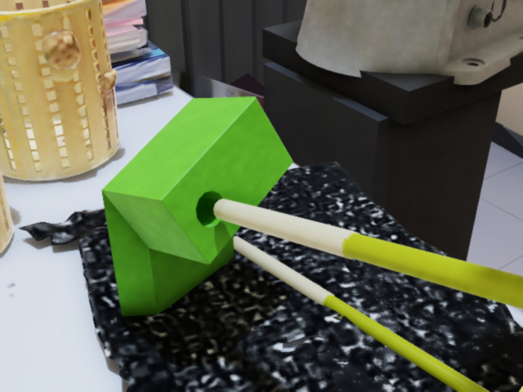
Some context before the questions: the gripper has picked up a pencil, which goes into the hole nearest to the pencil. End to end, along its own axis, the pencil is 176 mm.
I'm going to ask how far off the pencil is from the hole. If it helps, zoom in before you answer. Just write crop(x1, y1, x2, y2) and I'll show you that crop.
crop(160, 130, 290, 260)
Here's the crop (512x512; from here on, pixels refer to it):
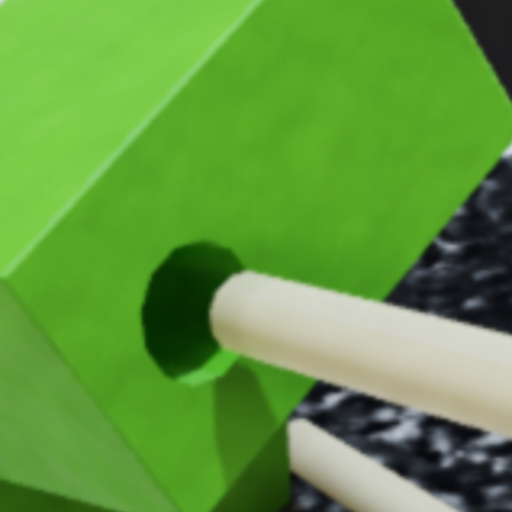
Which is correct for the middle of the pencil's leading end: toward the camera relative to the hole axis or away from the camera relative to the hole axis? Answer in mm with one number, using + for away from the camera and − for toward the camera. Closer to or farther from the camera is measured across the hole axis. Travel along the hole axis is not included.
1.8
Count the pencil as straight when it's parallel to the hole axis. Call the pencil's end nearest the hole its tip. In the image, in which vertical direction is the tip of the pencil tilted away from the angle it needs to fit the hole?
Up
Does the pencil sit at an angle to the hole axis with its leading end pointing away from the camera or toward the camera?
Away
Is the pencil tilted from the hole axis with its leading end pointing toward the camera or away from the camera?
Away
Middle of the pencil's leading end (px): [234, 310]
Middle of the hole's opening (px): [199, 312]
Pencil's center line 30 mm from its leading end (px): [452, 370]
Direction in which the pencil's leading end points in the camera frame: [-0.63, -0.15, 0.77]
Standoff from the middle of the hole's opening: 2.6 mm
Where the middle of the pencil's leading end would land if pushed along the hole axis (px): [216, 306]
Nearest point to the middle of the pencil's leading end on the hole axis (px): [217, 315]
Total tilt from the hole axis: 5°
